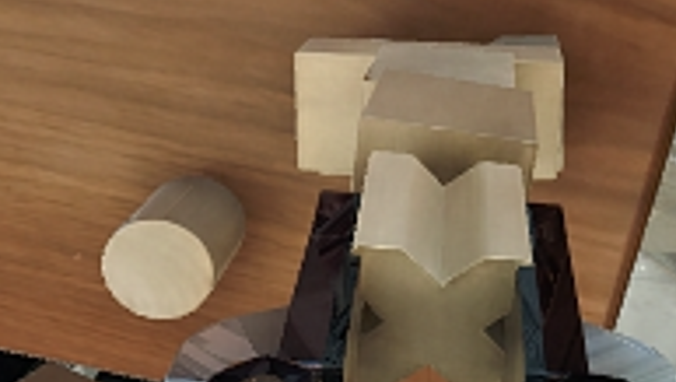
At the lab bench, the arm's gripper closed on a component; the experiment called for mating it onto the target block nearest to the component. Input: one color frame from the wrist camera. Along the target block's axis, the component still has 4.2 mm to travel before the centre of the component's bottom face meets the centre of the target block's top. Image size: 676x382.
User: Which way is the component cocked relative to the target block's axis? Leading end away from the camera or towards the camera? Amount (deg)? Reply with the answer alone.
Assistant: 8 deg towards
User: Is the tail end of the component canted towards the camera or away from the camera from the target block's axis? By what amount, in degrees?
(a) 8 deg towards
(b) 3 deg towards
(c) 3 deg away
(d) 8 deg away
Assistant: d
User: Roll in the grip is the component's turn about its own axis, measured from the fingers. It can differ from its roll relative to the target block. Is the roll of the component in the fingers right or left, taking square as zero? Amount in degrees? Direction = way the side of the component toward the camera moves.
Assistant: 2 deg right
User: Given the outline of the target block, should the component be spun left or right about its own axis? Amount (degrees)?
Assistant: 1 deg right
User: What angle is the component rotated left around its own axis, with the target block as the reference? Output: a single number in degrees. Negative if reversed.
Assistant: 1
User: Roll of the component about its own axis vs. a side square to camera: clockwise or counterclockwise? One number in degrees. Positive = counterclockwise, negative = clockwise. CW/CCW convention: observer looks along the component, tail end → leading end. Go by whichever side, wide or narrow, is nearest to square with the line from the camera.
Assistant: -4
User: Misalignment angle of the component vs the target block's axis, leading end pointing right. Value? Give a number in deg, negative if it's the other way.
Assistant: -4
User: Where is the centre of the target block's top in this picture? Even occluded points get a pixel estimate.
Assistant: (437, 211)
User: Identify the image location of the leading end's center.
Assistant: (438, 222)
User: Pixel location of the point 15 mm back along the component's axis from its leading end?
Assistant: (436, 280)
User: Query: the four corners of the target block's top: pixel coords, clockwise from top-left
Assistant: (358, 115), (540, 142), (511, 301), (338, 276)
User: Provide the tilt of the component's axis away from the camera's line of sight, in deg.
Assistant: 34
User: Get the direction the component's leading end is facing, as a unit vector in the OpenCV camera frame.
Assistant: [-0.05, -0.42, 0.91]
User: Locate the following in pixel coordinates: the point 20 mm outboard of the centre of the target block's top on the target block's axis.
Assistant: (426, 270)
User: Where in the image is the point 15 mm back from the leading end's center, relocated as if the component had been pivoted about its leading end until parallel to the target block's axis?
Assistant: (430, 267)
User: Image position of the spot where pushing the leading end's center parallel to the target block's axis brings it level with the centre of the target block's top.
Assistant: (440, 211)
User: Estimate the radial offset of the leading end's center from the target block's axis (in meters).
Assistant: 0.0005
